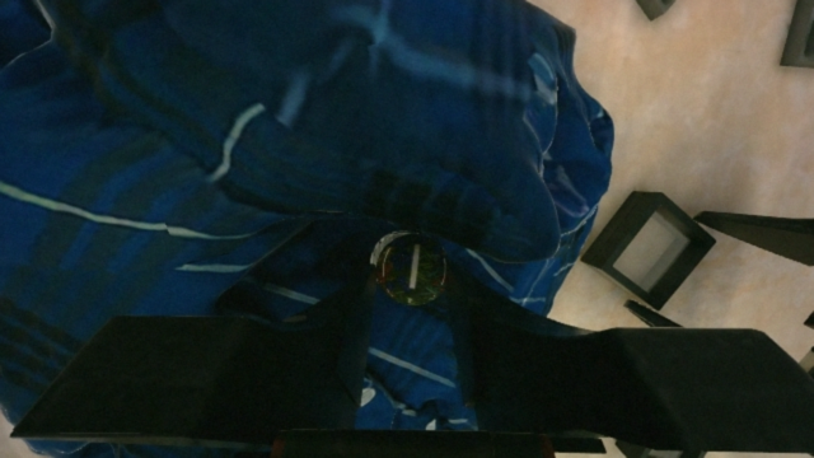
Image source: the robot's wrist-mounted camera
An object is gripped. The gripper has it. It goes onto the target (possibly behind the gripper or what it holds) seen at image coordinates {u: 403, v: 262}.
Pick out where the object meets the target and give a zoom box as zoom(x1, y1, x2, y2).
zoom(360, 170, 510, 320)
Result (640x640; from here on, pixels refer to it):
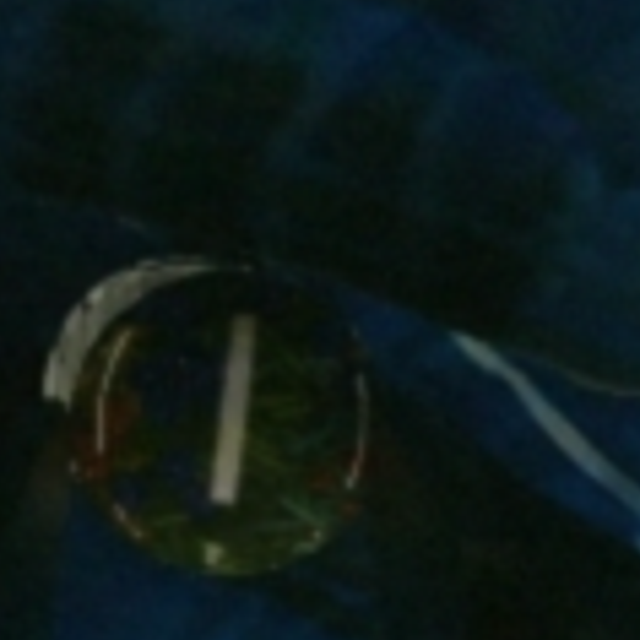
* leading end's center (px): [228, 422]
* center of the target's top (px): [185, 394]
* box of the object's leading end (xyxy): [71, 269, 386, 567]
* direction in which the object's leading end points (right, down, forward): [0.02, -0.20, 0.98]
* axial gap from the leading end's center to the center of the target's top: 13 mm
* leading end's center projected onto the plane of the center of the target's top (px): [216, 392]

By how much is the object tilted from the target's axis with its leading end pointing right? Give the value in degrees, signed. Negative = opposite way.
7
